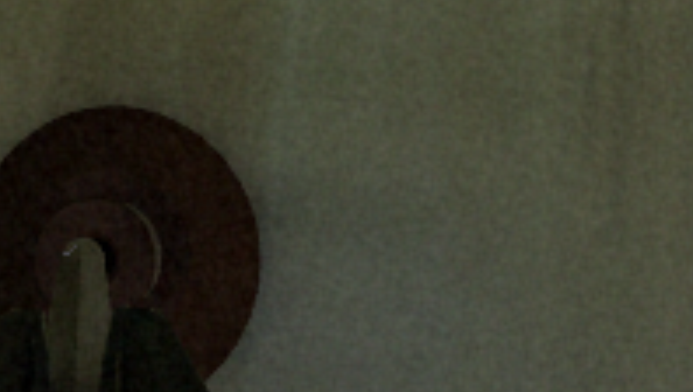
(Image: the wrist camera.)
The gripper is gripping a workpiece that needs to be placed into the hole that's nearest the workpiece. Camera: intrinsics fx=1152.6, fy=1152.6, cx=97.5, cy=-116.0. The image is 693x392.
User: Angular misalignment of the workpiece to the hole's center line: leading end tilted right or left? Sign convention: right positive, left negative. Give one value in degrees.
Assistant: -5
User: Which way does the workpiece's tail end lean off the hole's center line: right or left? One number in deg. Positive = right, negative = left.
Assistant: 5
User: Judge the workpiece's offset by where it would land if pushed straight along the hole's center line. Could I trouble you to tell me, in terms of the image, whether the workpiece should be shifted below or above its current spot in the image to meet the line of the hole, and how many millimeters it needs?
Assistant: Below, 1.7 mm
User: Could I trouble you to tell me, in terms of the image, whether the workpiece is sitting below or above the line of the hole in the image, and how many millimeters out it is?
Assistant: Above, 1.7 mm
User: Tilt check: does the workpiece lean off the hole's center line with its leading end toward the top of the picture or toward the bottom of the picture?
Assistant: Up
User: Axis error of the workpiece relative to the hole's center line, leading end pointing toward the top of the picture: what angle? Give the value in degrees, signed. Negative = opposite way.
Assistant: 5
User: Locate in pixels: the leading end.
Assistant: (82, 255)
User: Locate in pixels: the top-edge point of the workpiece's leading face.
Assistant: (82, 236)
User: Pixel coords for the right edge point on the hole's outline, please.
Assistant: (117, 260)
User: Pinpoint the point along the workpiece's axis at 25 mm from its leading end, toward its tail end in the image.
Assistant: (82, 273)
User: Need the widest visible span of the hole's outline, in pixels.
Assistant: 52 px
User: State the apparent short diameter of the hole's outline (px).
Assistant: 49 px
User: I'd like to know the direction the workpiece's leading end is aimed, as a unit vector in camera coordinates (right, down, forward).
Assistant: [-0.01, 0.20, 0.98]
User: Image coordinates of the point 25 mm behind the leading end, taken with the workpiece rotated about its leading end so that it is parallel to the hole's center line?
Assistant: (67, 259)
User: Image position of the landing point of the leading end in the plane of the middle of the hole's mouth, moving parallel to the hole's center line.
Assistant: (99, 251)
